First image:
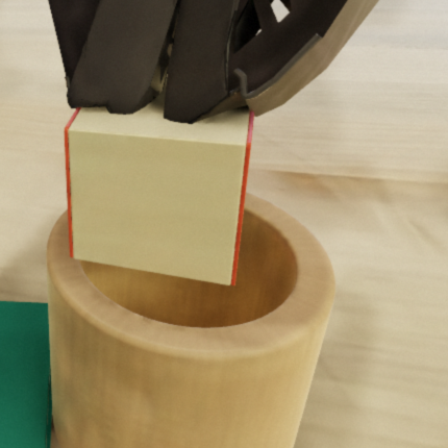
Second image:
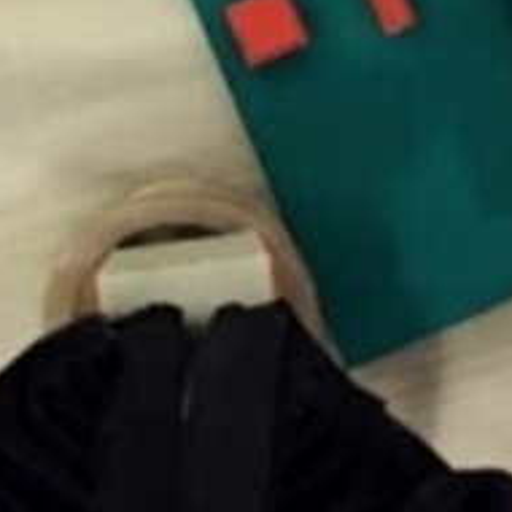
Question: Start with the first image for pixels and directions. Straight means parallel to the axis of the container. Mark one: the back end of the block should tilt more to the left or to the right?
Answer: right
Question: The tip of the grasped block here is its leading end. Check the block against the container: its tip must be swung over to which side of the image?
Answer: Left
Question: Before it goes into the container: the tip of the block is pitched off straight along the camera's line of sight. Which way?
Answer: Toward the lens
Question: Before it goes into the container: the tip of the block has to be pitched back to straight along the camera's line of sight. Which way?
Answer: Away from the lens
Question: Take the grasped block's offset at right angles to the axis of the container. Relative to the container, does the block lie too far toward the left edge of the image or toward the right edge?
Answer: It lies too far toward the left edge.
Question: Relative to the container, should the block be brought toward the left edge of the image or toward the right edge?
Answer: It should be brought toward the right edge.
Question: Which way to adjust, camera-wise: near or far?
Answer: Far.
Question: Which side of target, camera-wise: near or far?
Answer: Near.
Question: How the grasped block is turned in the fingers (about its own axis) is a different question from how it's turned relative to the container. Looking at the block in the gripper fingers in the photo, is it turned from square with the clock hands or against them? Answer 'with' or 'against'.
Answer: against
